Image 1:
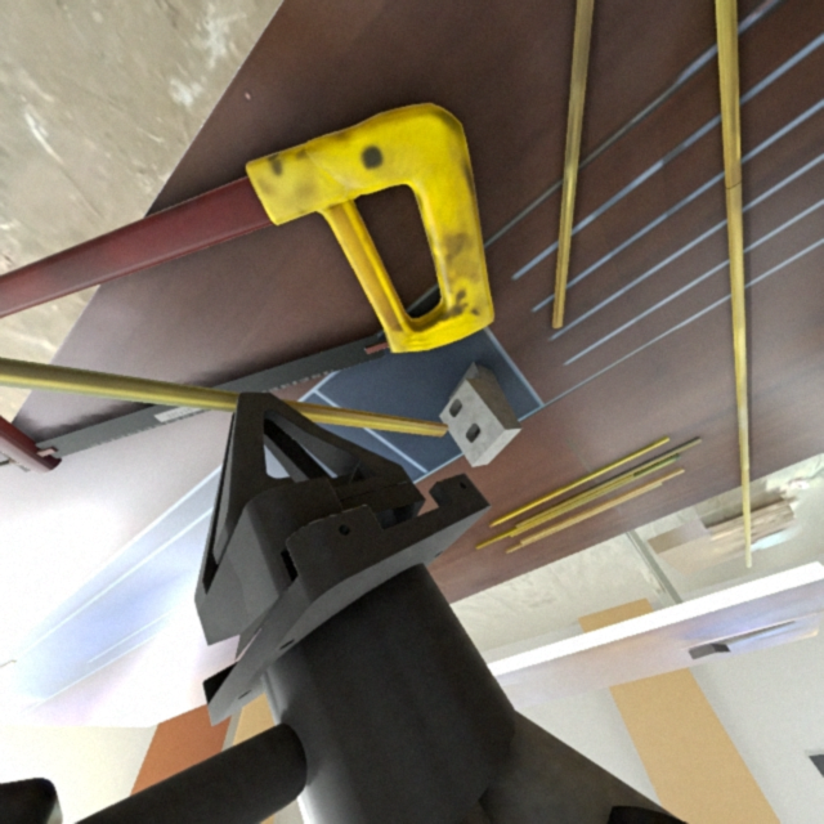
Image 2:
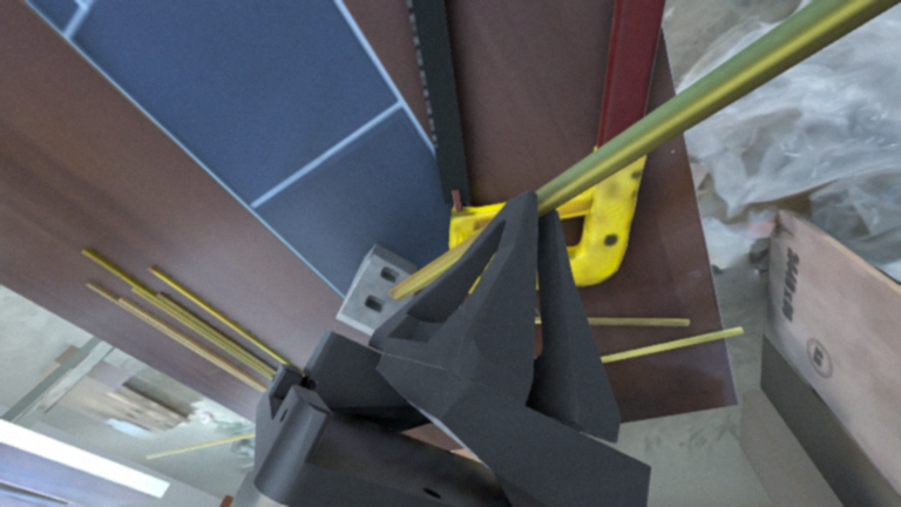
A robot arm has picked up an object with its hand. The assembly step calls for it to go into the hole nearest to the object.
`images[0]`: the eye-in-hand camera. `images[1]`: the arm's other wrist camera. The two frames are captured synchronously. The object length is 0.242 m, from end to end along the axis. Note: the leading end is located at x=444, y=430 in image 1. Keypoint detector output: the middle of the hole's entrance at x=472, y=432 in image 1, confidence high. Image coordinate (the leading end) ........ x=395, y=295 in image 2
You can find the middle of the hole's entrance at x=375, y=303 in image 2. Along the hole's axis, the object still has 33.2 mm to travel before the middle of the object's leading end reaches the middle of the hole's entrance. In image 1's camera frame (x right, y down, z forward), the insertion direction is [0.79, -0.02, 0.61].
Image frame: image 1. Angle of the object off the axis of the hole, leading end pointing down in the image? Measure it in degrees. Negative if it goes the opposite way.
8.6
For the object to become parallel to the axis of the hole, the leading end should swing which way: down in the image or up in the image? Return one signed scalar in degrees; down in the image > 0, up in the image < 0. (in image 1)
-8.6
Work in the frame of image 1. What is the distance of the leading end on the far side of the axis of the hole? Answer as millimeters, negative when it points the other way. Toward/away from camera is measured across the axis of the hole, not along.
-3
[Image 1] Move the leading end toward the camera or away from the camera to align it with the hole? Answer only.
away
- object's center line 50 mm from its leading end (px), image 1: x=384, y=422
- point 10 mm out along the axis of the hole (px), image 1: x=463, y=433
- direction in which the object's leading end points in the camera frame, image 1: [0.79, 0.13, 0.61]
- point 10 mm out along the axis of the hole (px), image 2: x=379, y=300
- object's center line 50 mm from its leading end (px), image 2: x=434, y=270
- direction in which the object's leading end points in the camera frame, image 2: [-0.57, 0.38, 0.73]
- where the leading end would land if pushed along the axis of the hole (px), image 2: x=381, y=305
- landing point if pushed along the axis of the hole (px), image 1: x=475, y=427
